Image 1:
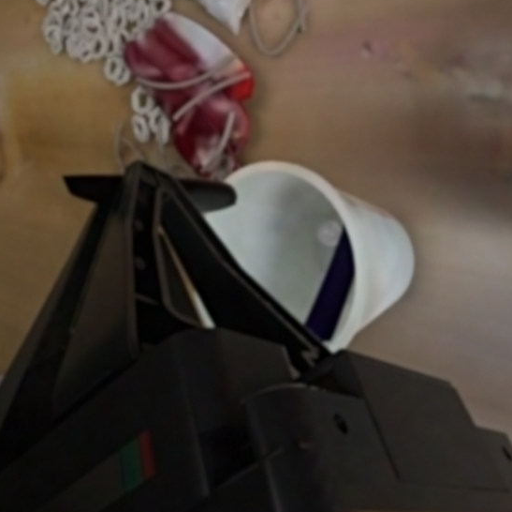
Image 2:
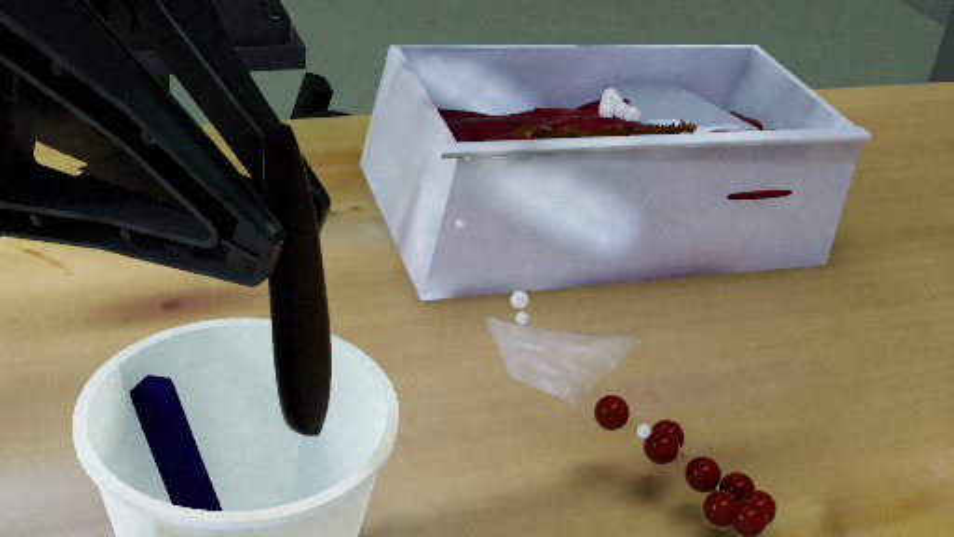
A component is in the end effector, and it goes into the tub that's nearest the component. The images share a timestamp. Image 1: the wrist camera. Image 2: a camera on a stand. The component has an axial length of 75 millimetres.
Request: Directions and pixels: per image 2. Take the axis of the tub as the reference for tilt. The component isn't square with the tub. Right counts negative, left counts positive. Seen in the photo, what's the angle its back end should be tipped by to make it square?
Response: -5°
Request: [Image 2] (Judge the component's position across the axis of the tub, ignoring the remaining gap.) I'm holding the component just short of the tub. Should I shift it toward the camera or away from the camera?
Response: I should shift it away from the camera.
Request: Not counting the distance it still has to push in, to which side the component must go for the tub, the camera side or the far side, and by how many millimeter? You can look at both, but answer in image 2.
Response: To the far side, 20.0 mm.
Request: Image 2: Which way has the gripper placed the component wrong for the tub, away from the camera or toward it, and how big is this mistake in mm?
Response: Toward the camera, 20.0 mm.
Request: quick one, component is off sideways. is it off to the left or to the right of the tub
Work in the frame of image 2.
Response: to the right
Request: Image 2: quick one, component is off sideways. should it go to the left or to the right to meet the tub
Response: to the left
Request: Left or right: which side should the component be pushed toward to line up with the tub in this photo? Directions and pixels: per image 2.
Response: left
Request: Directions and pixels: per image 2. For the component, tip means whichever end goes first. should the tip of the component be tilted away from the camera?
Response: no
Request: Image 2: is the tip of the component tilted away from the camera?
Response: yes
